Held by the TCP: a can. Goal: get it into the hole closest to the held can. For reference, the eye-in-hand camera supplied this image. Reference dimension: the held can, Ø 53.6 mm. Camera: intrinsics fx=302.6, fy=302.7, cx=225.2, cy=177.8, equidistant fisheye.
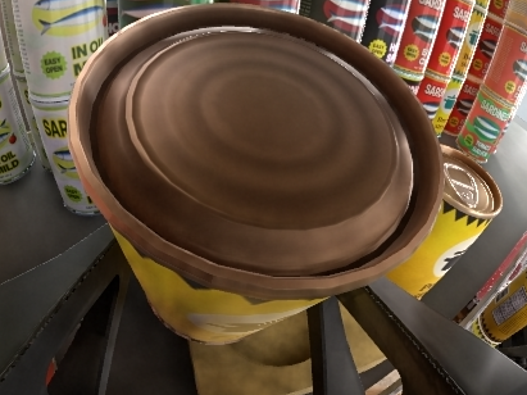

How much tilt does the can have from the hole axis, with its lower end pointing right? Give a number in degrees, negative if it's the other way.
-7

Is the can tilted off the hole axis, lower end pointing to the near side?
No

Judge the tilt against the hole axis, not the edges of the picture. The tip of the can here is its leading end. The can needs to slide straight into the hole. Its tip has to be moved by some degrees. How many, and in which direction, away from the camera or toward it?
13 degrees, toward the camera.
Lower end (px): [214, 274]
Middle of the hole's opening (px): [277, 305]
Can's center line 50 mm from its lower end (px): [234, 214]
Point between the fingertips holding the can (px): [223, 237]
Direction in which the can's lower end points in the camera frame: [-0.13, 0.56, 0.82]
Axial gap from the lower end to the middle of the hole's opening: 17.7 mm
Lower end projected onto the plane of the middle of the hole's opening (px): [213, 295]
